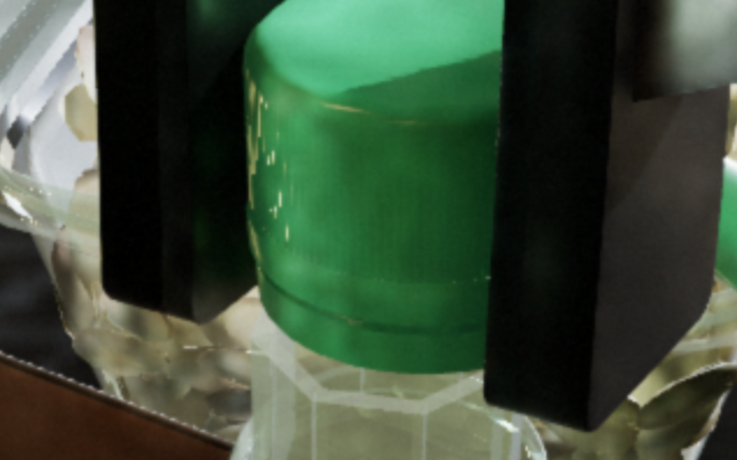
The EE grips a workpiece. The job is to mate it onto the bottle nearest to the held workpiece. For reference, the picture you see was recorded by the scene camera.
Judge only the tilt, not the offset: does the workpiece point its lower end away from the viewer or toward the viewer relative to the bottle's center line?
toward

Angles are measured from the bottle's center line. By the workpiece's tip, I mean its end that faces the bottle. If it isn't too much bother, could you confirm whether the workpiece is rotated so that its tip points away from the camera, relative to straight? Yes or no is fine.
No

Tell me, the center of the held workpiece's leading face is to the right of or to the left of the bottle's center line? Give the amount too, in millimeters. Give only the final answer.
2.7 mm right

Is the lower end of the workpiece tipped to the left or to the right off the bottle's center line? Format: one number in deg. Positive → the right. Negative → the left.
2

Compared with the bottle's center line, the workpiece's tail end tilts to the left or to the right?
left
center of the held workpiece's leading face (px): [433, 278]
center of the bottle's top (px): [393, 319]
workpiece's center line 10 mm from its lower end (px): [431, 157]
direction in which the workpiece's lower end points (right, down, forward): [-0.07, 0.87, 0.50]
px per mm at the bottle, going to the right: 14.0
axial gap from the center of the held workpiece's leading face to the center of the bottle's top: 3.8 mm
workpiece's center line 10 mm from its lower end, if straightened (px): [437, 168]
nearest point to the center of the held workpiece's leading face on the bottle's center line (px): [394, 279]
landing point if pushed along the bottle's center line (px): [431, 318]
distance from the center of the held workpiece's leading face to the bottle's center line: 2.7 mm
